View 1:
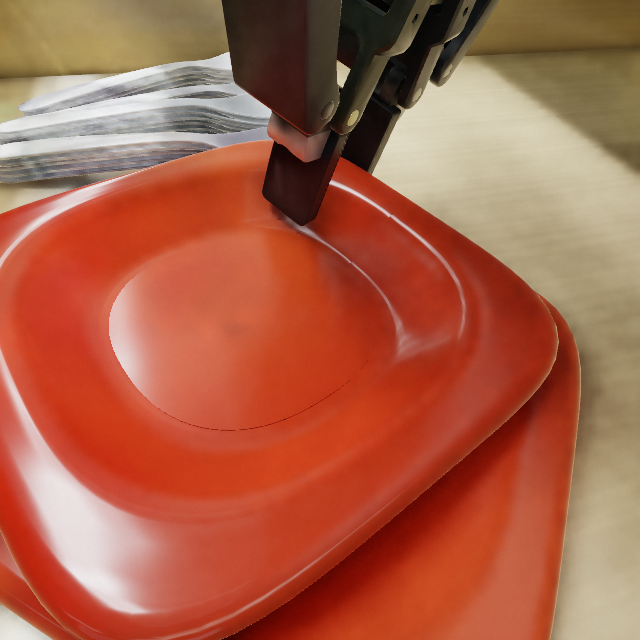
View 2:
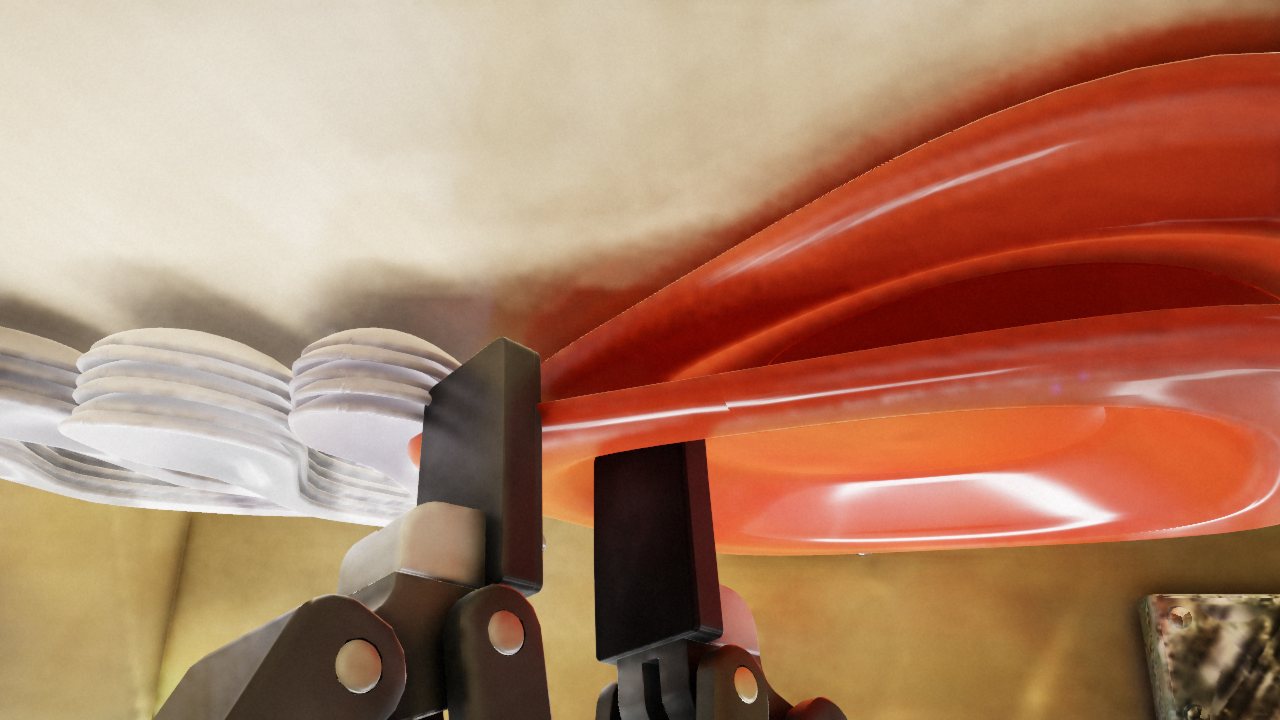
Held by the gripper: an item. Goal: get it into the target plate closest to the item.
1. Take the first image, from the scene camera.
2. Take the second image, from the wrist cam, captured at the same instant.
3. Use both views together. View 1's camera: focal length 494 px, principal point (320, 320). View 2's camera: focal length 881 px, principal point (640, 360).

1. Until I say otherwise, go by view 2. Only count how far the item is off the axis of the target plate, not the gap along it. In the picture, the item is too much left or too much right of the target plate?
Too much left

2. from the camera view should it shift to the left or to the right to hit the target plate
to the right

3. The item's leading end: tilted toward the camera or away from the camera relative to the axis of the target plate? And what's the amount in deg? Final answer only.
0°

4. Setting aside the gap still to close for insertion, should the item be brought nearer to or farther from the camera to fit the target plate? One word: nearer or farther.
nearer

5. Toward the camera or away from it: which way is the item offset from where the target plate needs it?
Away
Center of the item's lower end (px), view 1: (246, 316)
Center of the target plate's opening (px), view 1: (292, 366)
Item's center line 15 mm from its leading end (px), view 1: (244, 280)
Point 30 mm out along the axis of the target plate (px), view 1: (295, 291)
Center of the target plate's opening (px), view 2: (1014, 409)
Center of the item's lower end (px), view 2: (885, 426)
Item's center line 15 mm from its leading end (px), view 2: (891, 501)
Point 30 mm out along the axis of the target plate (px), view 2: (1035, 574)
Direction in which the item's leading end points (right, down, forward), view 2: [0.02, -0.94, 0.33]
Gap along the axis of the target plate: 0.3 mm
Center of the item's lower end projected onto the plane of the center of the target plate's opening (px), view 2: (885, 425)
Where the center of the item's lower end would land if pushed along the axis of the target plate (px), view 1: (246, 317)
